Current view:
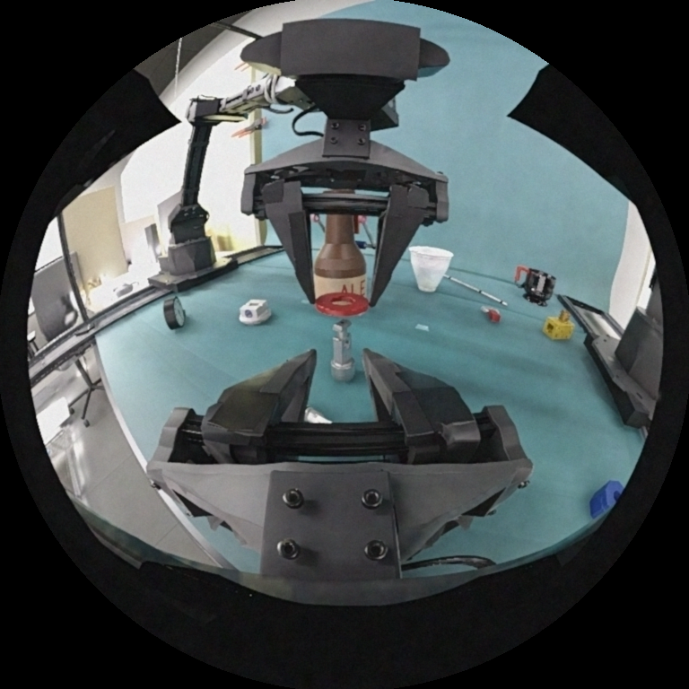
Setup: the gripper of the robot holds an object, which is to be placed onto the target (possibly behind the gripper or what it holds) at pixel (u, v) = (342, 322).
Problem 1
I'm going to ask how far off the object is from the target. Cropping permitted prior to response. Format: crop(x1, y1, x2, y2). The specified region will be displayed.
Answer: crop(300, 250, 400, 350)
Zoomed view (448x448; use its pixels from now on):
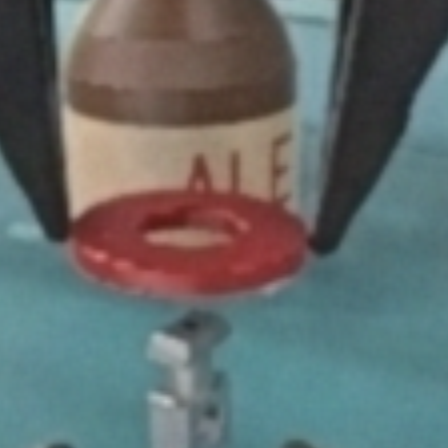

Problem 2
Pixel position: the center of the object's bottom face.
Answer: (189, 250)

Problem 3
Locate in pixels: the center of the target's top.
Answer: (189, 325)

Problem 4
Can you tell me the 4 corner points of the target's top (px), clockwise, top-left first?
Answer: (150, 333), (193, 306), (227, 316), (185, 345)

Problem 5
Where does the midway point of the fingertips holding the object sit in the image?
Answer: (189, 248)

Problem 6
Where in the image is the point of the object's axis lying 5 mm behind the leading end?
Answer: (190, 224)

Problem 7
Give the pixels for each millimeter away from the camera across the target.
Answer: 2.6

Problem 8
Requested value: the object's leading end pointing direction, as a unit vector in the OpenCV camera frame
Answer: [-0.02, 0.86, 0.51]

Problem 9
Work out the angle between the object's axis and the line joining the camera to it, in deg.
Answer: 68°

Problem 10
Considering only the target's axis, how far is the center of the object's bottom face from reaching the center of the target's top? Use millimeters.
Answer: 12.3 mm

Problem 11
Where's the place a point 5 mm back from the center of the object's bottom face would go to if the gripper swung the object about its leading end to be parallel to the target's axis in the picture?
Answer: (189, 224)

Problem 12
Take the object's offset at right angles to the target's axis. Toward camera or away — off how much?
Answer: 5.9 mm away from the camera.

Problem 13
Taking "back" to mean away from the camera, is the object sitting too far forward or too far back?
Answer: too far back
